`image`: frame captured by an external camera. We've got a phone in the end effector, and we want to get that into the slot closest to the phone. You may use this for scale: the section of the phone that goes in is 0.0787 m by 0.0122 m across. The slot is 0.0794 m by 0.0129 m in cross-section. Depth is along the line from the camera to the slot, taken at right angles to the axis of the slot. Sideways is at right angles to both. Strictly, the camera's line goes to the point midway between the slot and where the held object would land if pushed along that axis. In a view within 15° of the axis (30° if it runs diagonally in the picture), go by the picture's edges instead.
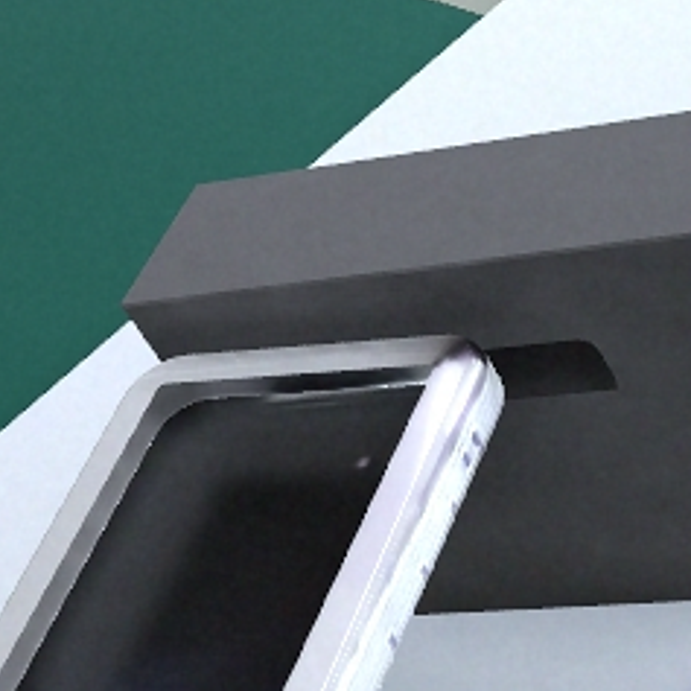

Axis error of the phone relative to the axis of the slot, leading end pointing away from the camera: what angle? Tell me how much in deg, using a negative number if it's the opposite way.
0
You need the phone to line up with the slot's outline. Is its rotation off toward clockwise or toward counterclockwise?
It's off toward clockwise.
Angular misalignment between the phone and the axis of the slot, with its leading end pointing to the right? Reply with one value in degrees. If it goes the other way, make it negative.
-2
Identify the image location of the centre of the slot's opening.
(424, 382)
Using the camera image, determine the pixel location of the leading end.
(327, 362)
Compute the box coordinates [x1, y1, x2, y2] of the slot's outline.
[238, 337, 622, 422]
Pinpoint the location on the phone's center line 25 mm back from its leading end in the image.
(277, 463)
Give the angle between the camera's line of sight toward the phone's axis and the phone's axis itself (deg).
53
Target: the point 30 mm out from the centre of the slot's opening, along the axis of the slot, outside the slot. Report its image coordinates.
(363, 501)
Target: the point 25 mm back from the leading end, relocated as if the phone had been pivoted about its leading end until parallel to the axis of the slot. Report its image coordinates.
(273, 460)
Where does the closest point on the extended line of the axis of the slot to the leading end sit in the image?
(419, 392)
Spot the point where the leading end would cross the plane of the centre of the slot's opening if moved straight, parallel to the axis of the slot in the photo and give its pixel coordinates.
(333, 352)
